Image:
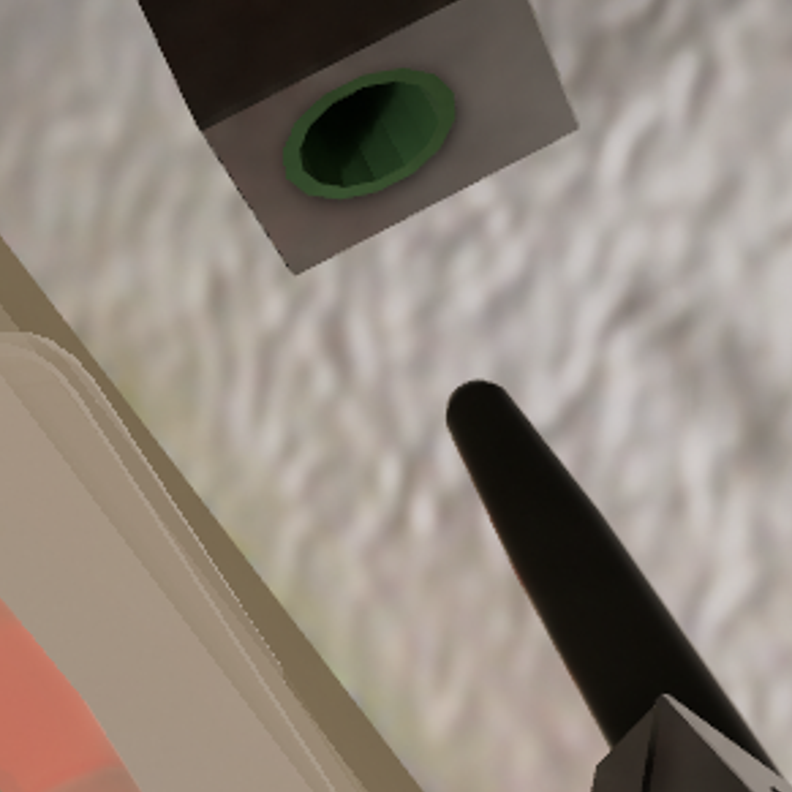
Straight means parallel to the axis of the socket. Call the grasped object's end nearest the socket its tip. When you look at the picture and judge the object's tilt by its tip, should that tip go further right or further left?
The tip should go further right.
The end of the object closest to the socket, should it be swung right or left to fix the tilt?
It should be swung right.
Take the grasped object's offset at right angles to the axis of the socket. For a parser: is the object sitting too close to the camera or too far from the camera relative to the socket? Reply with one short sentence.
It is too far from the camera.
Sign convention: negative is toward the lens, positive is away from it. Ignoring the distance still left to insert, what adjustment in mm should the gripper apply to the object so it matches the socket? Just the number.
-19.8
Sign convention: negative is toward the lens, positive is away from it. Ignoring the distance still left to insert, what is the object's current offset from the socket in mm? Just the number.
19.8
